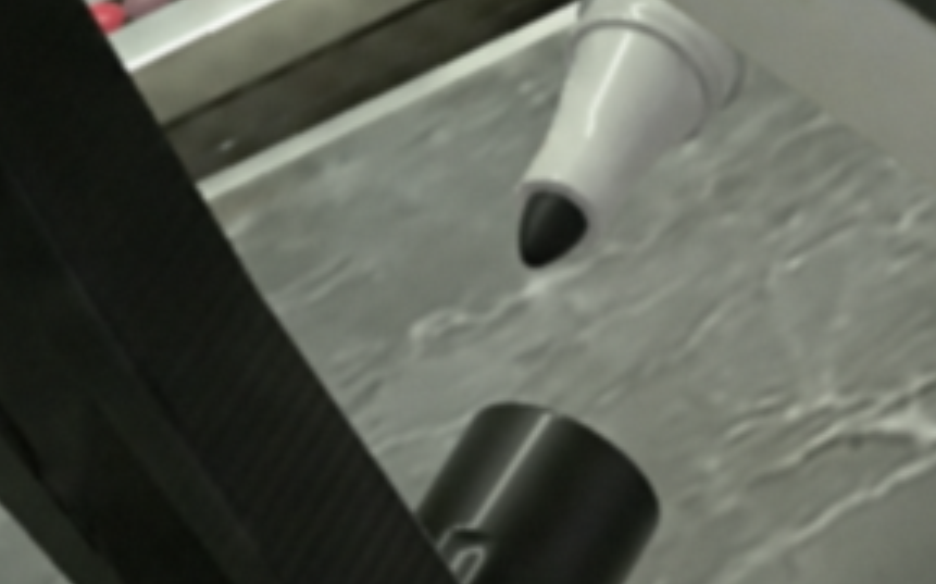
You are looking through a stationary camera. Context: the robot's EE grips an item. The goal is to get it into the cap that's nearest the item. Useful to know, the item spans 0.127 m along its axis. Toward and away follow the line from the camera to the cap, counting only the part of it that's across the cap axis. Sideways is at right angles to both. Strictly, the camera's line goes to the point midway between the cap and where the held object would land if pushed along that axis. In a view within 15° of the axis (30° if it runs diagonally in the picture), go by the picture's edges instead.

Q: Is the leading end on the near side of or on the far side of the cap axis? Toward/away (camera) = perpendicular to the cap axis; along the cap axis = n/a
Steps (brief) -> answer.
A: Leading end at (528, 263), cap at (565, 473)
Gap along the axis ≈ 14.8 mm
Pushed straight in, it lands at (427, 423)
Its miss has a component of 30.2 px to the far side
Scale that way ≈ 7.18 px/mm
Offset = 30.2 / 7.18 = 4.2 mm
Answer: far side

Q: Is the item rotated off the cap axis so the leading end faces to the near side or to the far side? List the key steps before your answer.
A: Leading end at (528, 263)
20 mm back along its center line: (641, 78)
If it were straight, that would be at (654, 65)
The difference has a component of 17.1 px to the far side
At about 8.31 px/mm, that's 17.1 / 8.31 = 2.1 mm
Its tail end leans asin(2.1 / 20) = 6° that way, so its leading end points to the near side
Answer: near side
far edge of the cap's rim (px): (540, 509)
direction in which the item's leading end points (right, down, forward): [-0.37, 0.75, -0.54]
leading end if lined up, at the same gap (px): (662, 309)
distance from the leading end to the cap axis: 10.3 mm
